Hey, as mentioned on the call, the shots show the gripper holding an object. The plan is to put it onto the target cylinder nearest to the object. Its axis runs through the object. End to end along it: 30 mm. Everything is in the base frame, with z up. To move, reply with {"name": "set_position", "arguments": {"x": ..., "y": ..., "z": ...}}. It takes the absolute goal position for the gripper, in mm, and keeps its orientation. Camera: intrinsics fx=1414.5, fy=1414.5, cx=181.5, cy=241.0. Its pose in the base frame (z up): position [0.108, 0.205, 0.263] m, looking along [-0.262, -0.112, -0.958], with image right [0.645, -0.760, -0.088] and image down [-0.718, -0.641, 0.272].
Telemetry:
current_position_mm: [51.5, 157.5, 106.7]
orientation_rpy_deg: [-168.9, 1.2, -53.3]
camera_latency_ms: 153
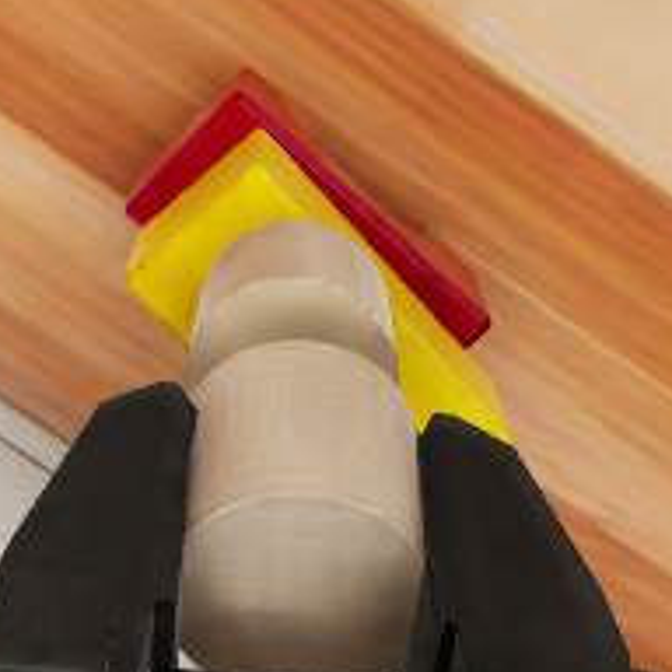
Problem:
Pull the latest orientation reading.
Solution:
[-168.9, 1.2, -53.3]
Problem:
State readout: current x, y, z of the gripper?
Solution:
[51.5, 157.5, 106.7]
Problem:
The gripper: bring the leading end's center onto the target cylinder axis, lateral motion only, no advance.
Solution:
{"name": "set_position", "arguments": {"x": 53.0, "y": 160.0, "z": 106.7}}
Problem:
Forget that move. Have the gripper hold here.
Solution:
{"name": "set_position", "arguments": {"x": 51.5, "y": 157.5, "z": 106.7}}
